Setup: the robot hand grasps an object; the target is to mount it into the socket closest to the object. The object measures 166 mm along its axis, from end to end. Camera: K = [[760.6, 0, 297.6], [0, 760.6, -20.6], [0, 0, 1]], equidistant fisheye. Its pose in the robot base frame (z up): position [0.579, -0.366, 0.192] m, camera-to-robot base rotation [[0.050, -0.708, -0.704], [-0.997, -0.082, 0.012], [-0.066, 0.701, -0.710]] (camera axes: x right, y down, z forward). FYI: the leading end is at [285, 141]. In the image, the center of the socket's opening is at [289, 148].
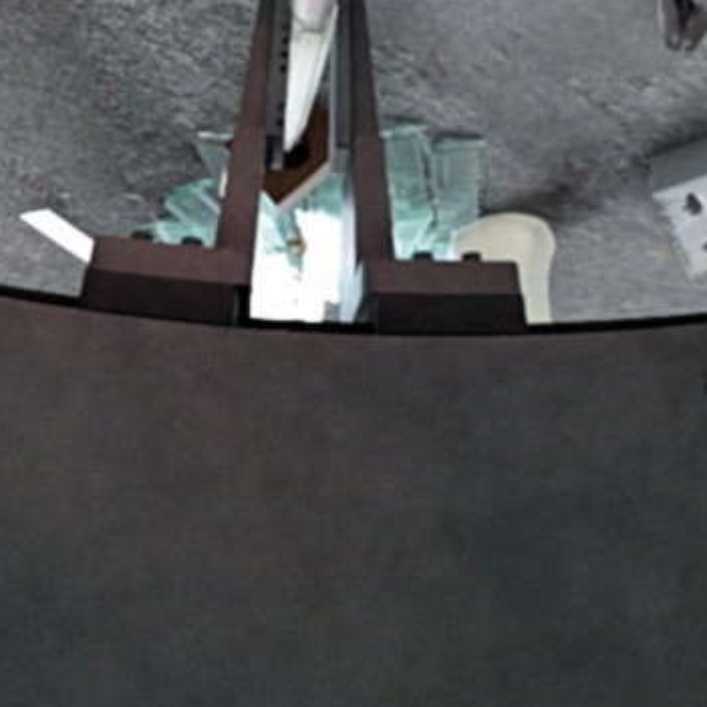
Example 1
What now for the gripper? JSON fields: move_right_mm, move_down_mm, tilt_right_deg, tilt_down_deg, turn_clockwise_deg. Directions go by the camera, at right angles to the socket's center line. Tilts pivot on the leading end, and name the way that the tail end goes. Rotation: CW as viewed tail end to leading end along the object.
{"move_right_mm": 1.4, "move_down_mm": 2.1, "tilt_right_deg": -6, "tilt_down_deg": 6, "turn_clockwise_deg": 0}

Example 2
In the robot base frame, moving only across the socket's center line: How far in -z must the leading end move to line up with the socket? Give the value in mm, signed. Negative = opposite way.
-2

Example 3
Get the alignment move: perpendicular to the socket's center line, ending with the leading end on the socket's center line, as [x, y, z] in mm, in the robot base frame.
[-0.7, -1.6, 1.8]

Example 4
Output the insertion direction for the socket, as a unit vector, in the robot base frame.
[-0.91, -0.04, -0.41]

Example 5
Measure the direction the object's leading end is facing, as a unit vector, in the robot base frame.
[-0.95, 0.04, -0.30]
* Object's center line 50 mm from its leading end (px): [294, 96]
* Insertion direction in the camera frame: [0.02, 0.36, 0.93]
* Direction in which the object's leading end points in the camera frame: [-0.07, 0.46, 0.88]
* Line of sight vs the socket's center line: 9 degrees

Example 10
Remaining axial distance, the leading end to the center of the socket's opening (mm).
Unclear when looking along the axis: roughly 0 to 12 mm. A side view would help.
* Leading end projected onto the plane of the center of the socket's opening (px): [285, 142]
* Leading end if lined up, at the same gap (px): [289, 147]
